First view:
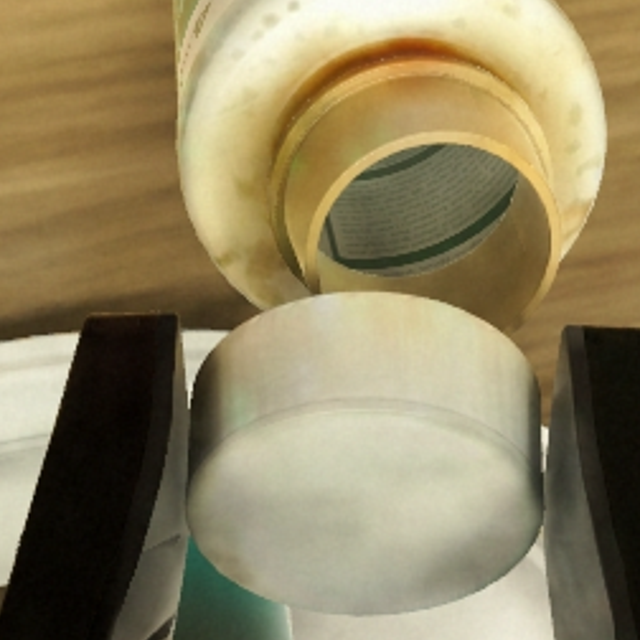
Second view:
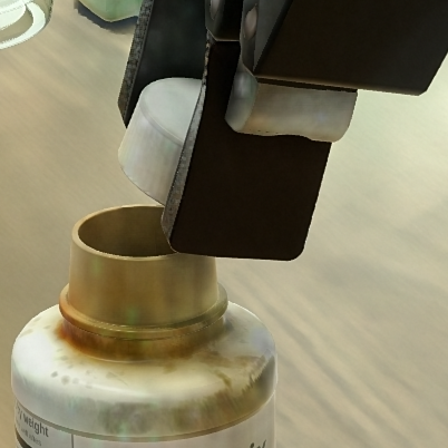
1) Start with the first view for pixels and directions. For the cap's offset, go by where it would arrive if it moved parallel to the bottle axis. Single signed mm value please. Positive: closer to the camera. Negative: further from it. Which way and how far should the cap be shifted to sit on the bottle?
6.0
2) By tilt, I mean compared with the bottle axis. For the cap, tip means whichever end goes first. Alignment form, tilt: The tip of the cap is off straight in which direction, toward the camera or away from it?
The tip is off straight by 15° toward the camera.
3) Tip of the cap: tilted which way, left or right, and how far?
12° to the right
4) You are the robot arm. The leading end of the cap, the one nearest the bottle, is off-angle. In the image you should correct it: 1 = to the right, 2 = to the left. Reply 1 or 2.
2
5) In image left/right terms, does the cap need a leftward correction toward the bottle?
No
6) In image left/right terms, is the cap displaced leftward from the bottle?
Yes
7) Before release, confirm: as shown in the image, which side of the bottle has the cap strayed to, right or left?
Left
